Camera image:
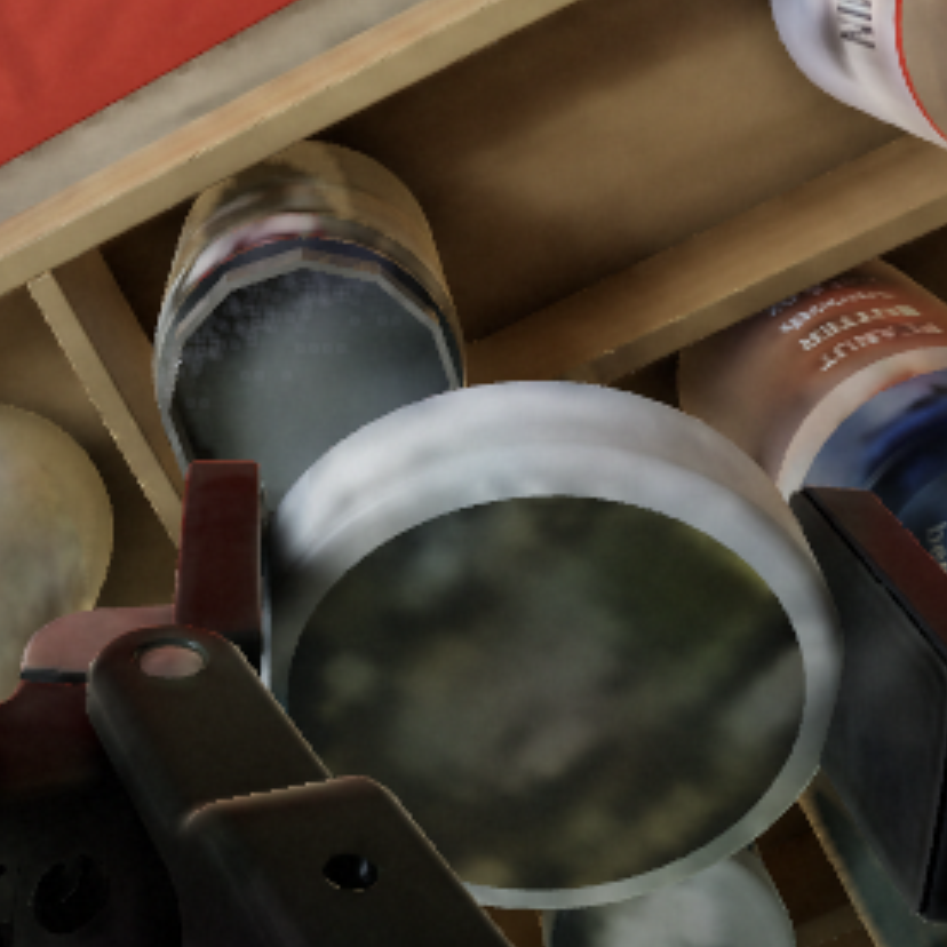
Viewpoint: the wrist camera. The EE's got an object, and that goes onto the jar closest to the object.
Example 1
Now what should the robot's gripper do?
Tilt the object's back end 2.3° to the right and 13.9° toward the viewer, pivoting on its leading end. Move the object 21.7 mm to the left and 11.6 mm away from the viewer. Then guide it straight on.
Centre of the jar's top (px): [309, 406]
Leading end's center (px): [523, 616]
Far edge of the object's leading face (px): [549, 822]
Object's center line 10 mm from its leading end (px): [537, 690]
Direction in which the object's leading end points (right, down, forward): [0.07, -0.43, 0.90]
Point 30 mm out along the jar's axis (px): [311, 475]
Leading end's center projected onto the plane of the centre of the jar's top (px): [434, 319]
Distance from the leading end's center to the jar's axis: 24.6 mm
